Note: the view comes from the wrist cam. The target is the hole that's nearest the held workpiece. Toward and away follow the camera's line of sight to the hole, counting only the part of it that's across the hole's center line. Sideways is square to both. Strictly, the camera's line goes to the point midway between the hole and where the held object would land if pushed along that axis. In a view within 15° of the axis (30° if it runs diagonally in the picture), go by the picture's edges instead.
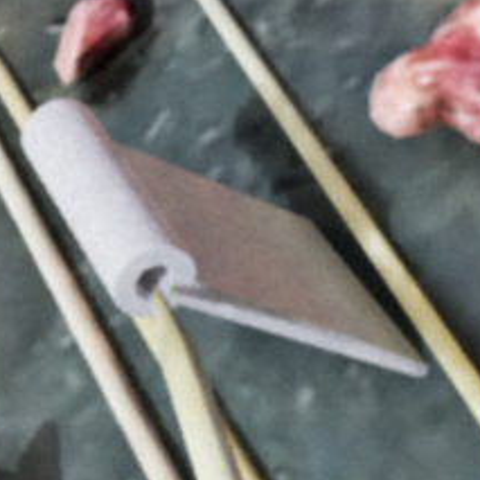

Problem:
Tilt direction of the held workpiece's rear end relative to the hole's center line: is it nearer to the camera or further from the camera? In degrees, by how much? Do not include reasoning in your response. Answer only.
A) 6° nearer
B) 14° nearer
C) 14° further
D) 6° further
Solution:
B
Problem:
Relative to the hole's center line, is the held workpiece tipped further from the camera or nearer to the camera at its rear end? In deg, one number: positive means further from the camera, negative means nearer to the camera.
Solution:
-14
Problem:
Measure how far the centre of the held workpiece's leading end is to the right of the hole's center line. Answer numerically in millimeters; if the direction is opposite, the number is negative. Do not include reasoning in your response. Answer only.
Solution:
0
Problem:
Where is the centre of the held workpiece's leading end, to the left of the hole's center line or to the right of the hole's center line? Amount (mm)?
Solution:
0 mm
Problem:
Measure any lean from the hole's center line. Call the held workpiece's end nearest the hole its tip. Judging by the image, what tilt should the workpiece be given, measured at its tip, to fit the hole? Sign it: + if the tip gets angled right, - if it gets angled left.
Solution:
-7°
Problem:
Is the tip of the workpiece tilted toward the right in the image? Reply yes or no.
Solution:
yes
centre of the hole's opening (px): (155, 282)
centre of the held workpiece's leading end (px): (156, 288)
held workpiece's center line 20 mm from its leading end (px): (184, 373)
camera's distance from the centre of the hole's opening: 22.7 cm
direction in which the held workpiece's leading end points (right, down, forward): [-0.01, -0.37, 0.93]
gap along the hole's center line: 1 mm
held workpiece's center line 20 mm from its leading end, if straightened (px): (220, 388)
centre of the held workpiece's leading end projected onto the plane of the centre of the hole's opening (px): (152, 283)
